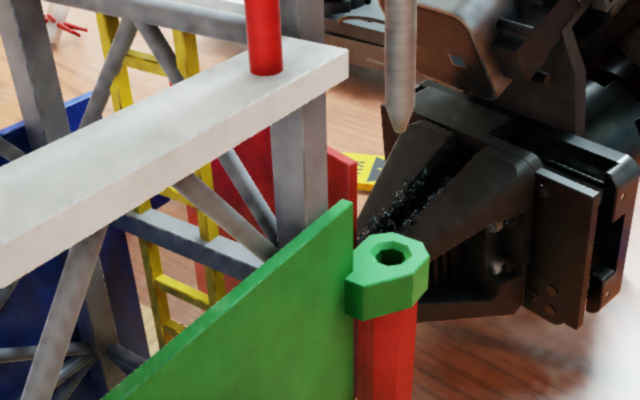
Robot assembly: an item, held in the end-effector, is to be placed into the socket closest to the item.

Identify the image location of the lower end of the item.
(399, 131)

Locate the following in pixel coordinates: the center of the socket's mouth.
(390, 253)

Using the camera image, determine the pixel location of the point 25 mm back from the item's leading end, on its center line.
(400, 11)

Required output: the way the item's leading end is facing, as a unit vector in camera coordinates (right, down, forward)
[0.05, 0.85, 0.53]

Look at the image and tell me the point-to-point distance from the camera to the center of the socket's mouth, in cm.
16.6 cm

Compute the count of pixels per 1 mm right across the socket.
4.4

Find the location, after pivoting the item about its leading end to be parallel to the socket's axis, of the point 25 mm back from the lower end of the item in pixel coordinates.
(404, 10)

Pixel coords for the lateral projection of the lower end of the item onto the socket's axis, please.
(394, 128)

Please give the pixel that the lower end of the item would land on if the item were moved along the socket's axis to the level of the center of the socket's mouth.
(394, 256)

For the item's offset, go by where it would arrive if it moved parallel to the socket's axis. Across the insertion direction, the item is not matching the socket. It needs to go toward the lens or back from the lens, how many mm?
Back from the lens, 1.2 mm.

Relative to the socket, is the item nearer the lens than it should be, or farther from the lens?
Nearer

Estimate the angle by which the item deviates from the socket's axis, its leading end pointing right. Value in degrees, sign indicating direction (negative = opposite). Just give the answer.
1.5

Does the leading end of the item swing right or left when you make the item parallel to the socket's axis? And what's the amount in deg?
Left, 1.5°
